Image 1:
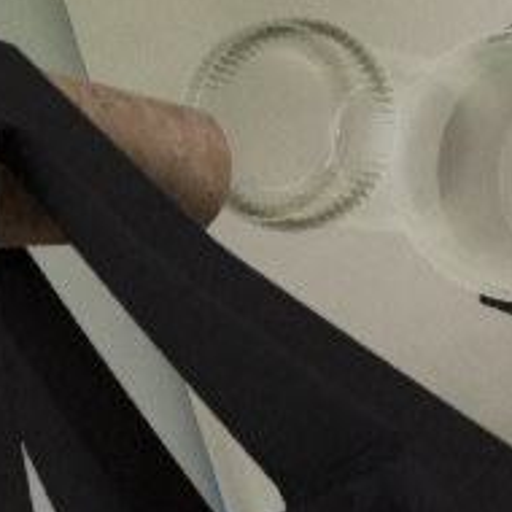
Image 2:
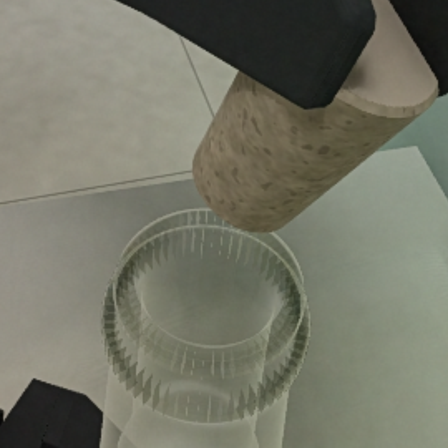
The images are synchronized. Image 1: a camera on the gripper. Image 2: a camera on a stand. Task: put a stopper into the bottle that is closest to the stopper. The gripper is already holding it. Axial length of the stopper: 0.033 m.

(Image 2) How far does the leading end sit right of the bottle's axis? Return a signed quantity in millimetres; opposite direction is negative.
3
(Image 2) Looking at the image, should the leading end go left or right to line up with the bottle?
left
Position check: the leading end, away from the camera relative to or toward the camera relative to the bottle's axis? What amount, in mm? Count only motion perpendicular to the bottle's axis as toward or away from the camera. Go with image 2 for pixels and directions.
away, 8 mm
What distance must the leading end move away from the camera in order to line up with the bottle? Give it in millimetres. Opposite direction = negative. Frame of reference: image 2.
-8
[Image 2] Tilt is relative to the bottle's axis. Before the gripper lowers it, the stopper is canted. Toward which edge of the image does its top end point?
Right
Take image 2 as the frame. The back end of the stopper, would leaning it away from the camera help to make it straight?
Yes
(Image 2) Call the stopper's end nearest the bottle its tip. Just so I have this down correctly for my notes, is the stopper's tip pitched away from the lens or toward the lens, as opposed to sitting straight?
Away
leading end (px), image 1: (194, 174)
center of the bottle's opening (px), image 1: (257, 119)
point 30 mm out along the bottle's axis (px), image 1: (129, 96)
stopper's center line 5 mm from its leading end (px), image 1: (163, 171)
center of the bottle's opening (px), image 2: (210, 277)
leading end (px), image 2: (242, 184)
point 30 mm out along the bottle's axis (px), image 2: (227, 132)
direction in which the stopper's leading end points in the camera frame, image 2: [-0.40, 0.63, 0.66]
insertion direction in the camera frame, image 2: [-0.06, 0.76, 0.64]
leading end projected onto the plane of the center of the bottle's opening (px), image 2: (235, 236)
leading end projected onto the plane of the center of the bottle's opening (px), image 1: (240, 177)
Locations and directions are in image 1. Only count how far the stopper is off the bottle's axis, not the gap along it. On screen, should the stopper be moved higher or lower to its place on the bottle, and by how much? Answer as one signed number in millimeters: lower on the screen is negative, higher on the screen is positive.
+8 mm
